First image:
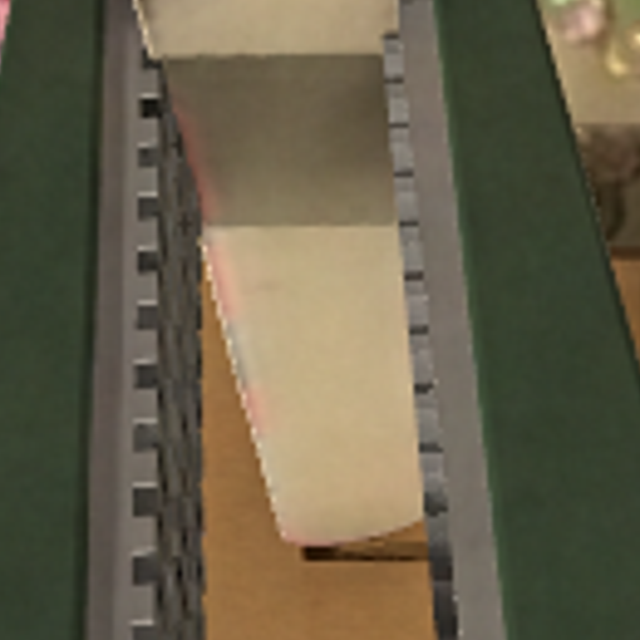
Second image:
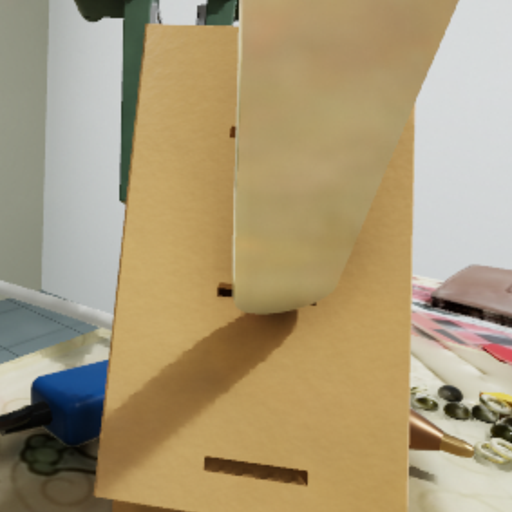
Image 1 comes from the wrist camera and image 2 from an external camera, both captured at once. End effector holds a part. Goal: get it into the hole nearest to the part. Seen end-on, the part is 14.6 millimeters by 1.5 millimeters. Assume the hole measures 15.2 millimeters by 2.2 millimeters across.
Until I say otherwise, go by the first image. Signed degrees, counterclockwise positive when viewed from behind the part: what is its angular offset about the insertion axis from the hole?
+15

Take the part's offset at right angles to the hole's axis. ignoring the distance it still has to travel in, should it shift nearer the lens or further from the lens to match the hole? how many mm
nearer the lens, 2 mm

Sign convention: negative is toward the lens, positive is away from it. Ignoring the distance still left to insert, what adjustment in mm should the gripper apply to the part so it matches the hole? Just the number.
-2

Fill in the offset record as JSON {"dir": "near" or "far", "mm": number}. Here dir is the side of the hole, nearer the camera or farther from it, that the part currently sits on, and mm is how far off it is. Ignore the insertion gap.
{"dir": "far", "mm": 2}

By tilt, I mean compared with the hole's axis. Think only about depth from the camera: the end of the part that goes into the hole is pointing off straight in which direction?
Away from the camera

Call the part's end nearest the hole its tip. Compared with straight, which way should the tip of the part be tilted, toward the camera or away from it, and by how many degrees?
Toward the camera, 19°

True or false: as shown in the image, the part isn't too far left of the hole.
False

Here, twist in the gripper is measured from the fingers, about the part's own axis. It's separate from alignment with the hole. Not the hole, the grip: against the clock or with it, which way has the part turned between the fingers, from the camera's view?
against

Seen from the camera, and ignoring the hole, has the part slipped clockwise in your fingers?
No

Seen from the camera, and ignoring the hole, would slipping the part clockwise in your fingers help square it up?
Yes
